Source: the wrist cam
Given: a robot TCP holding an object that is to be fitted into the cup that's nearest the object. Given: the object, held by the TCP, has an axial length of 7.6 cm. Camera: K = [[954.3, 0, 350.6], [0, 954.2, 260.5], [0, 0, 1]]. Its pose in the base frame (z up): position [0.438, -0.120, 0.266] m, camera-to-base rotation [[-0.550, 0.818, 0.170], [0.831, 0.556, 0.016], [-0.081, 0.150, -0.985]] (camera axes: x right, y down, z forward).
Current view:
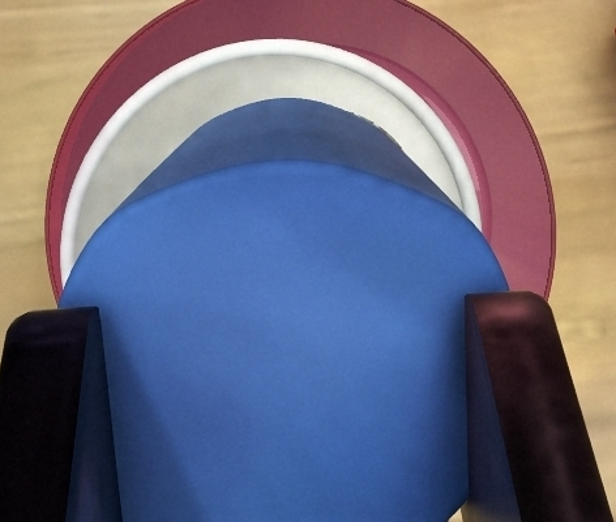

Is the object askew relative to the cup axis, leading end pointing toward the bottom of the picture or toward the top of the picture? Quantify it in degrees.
up, 4.8 deg
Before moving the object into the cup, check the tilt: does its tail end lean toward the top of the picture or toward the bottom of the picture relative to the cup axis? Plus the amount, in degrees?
down, 4.8 deg
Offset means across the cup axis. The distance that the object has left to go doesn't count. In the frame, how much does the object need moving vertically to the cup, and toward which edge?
10.0 mm, toward the bottom edge
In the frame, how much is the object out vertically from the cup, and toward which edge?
10.0 mm, toward the top edge
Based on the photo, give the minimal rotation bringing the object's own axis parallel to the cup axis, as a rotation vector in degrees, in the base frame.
[10, 1, 0]
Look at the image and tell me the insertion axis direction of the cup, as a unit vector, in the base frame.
[0.00, 0.00, -1.00]
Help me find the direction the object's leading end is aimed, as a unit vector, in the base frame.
[0.02, -0.18, -0.98]
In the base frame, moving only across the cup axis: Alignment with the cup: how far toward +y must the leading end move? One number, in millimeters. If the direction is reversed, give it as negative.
-1.1
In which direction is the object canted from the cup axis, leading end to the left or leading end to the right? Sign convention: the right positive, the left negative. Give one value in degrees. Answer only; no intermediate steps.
-9.3
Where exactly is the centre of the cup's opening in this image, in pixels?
[265, 256]
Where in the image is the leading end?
[290, 215]
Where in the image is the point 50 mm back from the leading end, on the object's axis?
[298, 299]
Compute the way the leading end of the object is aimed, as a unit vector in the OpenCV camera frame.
[-0.08, -0.23, 0.97]
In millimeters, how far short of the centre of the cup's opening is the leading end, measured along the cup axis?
Unclear from nearly end-on: about 19 to 38 mm. A look from the side would settle it.
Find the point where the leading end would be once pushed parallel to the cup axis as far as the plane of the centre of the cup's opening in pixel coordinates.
[307, 203]
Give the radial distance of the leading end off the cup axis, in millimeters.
12.8 mm
